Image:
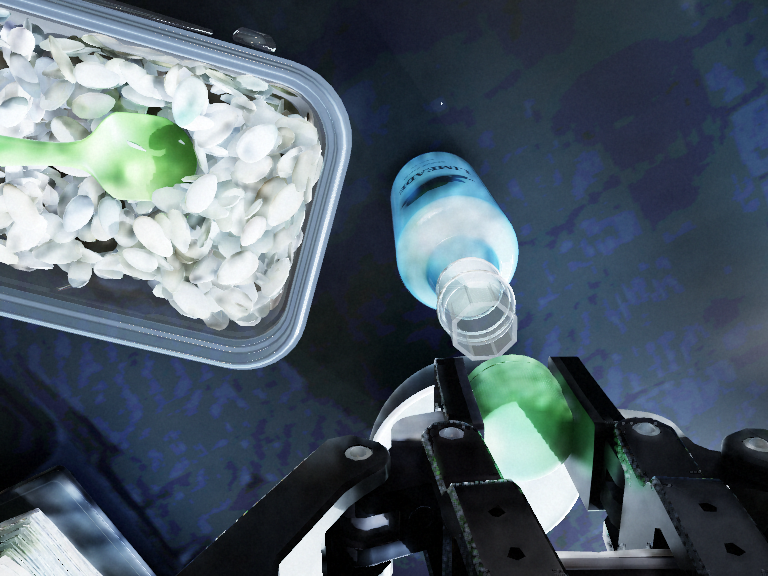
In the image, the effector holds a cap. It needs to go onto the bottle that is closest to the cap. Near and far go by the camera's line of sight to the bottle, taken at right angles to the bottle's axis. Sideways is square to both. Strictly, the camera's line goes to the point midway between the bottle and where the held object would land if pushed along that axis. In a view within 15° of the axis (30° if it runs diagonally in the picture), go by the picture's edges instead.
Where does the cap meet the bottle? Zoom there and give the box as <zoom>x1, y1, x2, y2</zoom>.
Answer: <zoom>360, 270, 580, 490</zoom>
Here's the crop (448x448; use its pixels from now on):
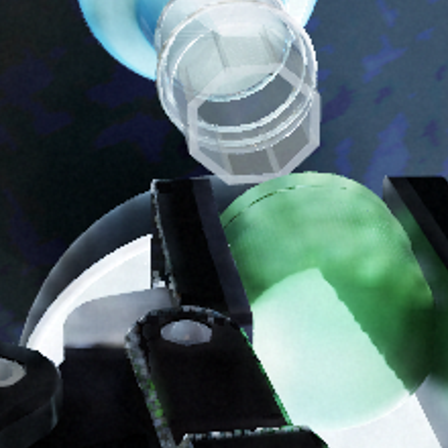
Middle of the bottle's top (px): (254, 125)
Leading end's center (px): (302, 257)
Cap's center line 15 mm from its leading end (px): (326, 329)
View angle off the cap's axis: 35°
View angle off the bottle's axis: 28°
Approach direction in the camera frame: [-0.02, -0.39, 0.92]
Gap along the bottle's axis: 30.6 mm
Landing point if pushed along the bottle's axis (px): (261, 145)
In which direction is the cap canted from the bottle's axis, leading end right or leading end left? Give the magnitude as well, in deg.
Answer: Right, 1°
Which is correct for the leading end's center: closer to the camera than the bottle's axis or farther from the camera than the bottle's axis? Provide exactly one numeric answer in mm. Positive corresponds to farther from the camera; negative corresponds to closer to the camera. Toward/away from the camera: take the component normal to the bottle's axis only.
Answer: 3.6
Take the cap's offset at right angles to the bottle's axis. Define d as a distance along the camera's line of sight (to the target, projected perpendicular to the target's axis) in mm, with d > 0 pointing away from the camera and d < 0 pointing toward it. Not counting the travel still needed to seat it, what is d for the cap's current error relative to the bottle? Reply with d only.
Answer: 3.6
